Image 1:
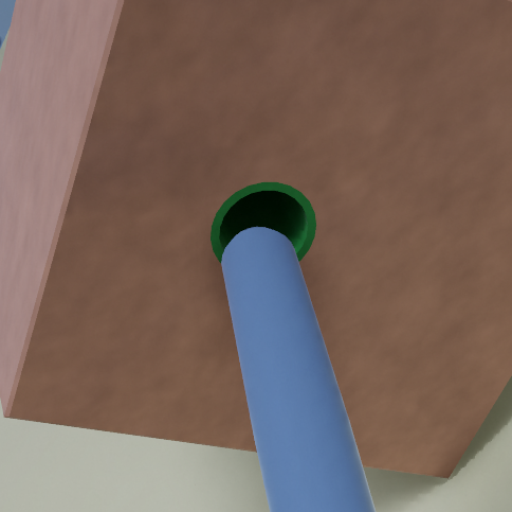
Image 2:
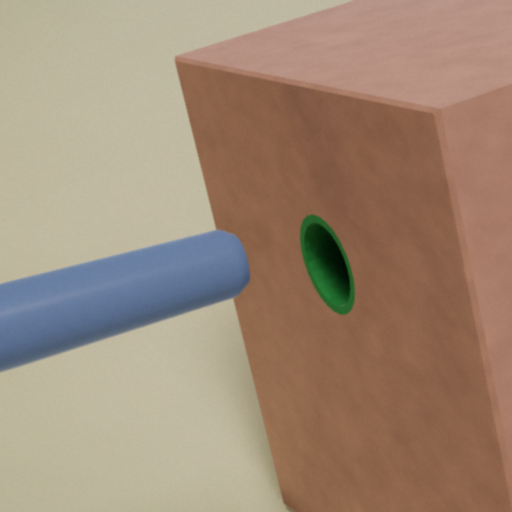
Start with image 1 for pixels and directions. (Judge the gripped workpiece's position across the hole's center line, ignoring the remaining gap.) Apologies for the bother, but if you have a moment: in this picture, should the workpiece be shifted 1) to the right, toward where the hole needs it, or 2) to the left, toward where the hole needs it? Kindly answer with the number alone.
1

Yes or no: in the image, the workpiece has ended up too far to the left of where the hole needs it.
Yes

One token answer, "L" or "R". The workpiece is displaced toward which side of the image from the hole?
L

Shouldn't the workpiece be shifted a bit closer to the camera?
No

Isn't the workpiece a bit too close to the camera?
Yes

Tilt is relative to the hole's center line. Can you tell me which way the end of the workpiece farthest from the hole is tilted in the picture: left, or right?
Left

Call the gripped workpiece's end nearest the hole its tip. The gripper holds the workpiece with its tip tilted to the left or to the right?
The tip is tilted to the right.
